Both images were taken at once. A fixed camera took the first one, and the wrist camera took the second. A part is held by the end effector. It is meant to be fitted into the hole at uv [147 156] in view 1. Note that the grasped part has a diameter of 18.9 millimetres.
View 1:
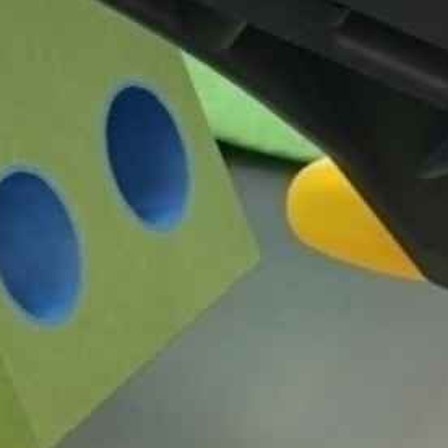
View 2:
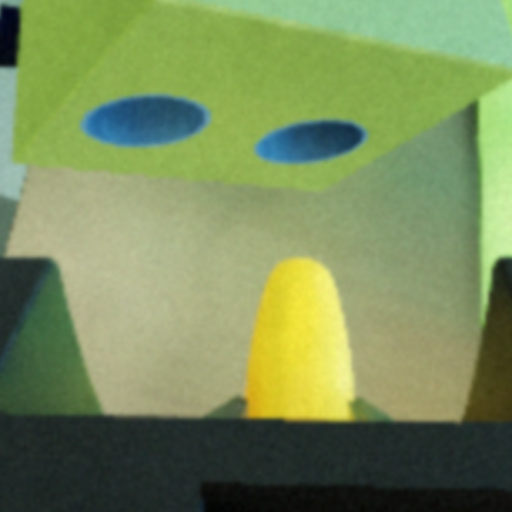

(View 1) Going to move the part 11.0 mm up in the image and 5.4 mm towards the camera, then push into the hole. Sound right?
No. Tilt the part's back end 16.1° up in the image and 4.6° towards the camera, pivoting on its leading end. Then make that move, and push it straight in.
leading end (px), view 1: [291, 202]
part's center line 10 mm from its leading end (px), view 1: [358, 207]
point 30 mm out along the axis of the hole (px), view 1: [332, 108]
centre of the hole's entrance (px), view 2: [311, 142]
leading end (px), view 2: [300, 257]
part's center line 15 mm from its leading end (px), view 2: [299, 348]
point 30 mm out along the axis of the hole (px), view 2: [339, 317]
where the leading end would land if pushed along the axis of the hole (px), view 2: [287, 166]
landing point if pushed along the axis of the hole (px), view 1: [187, 228]
